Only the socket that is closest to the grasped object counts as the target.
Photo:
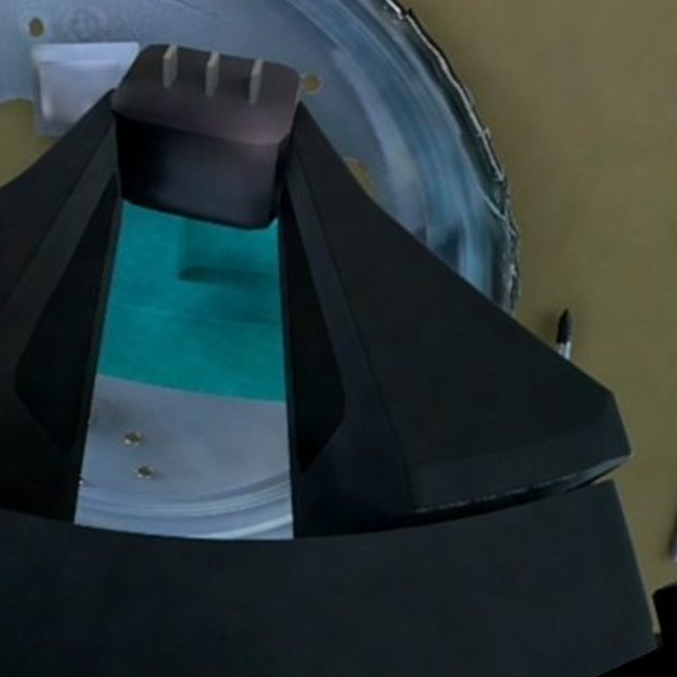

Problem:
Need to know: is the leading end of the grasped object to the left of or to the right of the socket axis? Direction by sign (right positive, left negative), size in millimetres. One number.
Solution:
-7.4
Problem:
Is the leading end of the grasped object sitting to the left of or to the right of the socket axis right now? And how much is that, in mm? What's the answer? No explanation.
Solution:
7.4 mm left
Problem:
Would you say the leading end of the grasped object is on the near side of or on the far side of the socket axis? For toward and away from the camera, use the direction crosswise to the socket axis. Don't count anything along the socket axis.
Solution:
near side
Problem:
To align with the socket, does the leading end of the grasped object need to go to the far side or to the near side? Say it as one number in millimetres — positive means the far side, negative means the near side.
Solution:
10.6
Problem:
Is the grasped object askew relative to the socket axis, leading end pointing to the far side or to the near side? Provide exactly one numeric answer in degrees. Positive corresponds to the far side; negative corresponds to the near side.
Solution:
13
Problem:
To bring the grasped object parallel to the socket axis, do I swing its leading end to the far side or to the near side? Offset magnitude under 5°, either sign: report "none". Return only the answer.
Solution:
near side
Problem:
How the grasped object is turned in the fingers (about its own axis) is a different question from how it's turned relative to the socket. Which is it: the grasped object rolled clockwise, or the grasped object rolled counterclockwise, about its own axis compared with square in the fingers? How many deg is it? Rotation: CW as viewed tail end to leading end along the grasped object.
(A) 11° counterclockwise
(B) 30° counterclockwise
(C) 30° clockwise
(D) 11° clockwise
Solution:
D
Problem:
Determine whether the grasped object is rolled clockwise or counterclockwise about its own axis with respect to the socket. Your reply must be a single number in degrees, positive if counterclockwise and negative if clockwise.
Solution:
-4
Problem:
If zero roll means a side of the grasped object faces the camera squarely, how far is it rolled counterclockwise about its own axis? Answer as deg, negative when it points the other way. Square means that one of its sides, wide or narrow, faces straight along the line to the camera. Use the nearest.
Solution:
-13
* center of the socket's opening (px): (240, 252)
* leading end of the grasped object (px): (205, 177)
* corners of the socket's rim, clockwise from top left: (181, 213), (311, 227), (309, 293), (158, 276)
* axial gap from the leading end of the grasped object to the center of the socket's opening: 27.5 mm
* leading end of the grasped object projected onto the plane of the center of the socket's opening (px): (202, 282)
